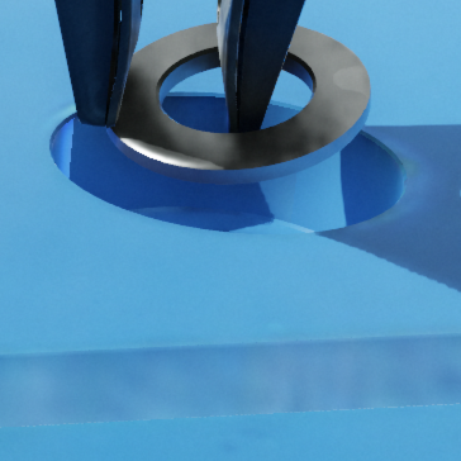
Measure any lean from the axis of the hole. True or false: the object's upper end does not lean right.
true
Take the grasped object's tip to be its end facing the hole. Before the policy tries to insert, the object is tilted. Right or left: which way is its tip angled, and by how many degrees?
Right, 9.4 degrees
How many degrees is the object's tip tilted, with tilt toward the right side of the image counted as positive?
9.4°
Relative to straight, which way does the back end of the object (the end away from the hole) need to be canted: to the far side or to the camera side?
Far side
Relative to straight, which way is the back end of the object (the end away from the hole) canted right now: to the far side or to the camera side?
Camera side
